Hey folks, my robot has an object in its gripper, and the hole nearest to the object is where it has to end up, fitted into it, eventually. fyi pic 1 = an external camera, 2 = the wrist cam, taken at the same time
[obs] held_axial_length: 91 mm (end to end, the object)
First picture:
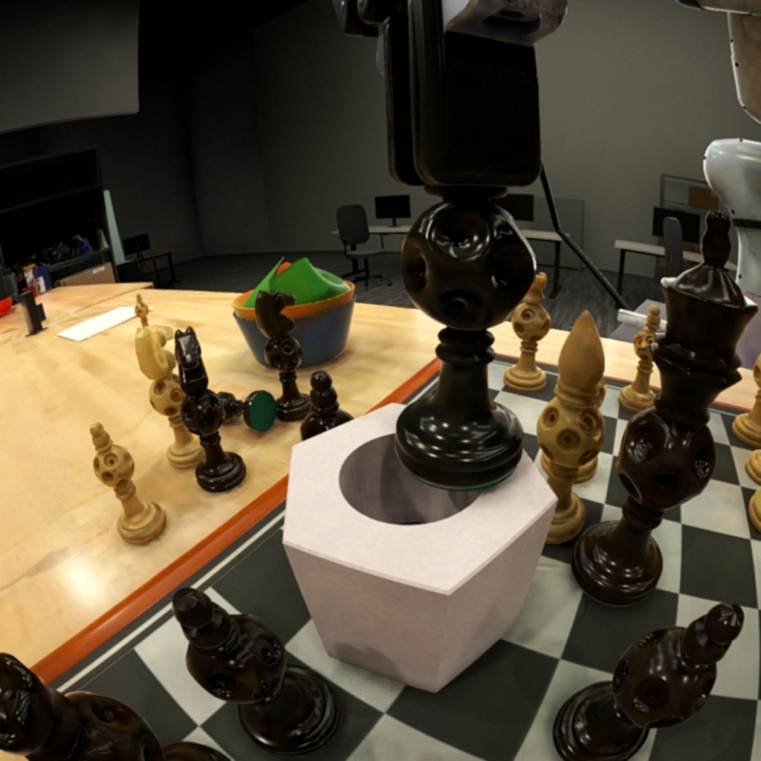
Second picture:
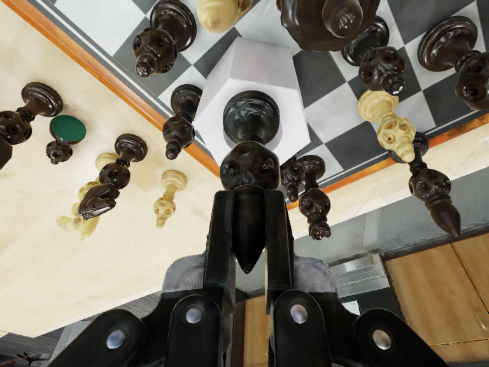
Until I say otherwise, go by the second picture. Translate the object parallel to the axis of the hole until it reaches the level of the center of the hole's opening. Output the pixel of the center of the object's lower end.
[251, 114]
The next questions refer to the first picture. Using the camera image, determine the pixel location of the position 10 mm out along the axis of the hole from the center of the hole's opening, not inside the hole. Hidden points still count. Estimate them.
[411, 438]
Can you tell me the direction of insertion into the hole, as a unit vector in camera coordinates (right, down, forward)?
[0.07, 0.89, 0.44]
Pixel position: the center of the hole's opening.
[412, 471]
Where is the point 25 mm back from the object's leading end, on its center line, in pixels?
[465, 357]
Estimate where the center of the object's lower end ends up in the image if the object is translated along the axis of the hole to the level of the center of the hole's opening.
[458, 457]
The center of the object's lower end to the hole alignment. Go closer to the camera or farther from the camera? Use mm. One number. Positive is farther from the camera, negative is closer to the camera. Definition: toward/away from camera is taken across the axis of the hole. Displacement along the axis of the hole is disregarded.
-6.0
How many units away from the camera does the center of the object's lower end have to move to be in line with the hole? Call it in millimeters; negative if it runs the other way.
-6.0
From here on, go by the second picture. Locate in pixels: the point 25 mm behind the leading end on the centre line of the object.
[251, 144]
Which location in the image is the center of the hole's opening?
[252, 133]
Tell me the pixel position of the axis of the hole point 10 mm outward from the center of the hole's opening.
[252, 143]
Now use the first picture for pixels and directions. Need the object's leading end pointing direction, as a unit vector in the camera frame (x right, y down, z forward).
[0.05, 0.89, 0.45]
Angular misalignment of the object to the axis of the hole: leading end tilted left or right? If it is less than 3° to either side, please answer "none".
none
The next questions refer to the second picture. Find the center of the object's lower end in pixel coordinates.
[251, 116]
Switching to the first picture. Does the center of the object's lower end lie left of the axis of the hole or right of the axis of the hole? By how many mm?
11.4 mm right
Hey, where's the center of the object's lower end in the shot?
[459, 449]
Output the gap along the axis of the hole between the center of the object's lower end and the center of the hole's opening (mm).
2.5
